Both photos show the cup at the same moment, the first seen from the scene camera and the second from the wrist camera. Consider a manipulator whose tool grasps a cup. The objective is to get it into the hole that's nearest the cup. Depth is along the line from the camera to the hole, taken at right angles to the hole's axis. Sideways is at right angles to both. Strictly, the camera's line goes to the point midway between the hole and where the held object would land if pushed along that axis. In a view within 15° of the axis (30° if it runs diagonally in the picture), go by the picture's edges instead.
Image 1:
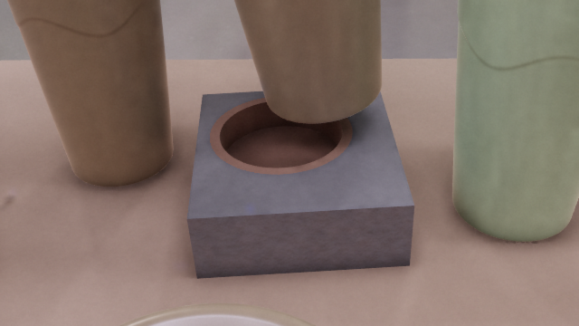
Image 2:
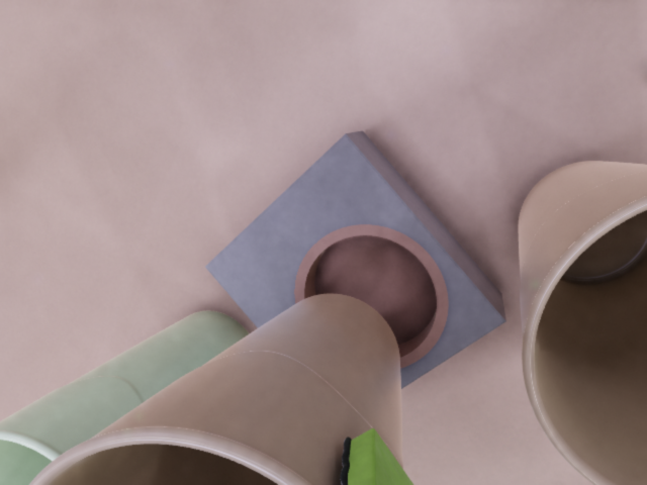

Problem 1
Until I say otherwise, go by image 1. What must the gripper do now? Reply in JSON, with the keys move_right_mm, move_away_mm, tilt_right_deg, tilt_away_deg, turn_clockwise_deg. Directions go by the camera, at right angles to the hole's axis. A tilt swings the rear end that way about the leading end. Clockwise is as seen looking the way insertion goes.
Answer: {"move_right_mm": -25.5, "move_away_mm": -10.0, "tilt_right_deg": 7, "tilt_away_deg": 2, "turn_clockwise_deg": 0}

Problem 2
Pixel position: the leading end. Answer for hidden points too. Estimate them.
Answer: (323, 91)

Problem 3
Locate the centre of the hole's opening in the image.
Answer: (280, 131)

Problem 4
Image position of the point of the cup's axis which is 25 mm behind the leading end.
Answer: (317, 53)

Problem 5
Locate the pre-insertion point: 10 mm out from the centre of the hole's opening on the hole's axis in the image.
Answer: (280, 117)

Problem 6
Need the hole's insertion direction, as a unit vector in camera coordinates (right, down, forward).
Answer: [0.04, 0.81, 0.58]

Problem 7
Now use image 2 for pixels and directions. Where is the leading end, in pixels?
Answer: (334, 356)

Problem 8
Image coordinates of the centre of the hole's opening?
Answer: (368, 300)

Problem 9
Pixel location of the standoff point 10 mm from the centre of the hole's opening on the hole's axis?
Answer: (364, 307)

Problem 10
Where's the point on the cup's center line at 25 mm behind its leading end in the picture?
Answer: (324, 375)

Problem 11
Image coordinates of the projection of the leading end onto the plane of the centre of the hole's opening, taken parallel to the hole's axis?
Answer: (344, 339)

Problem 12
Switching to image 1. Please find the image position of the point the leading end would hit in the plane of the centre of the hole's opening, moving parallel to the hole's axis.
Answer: (324, 120)

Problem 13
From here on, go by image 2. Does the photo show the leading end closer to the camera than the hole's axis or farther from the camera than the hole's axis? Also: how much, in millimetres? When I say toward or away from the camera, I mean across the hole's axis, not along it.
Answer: 27 mm farther
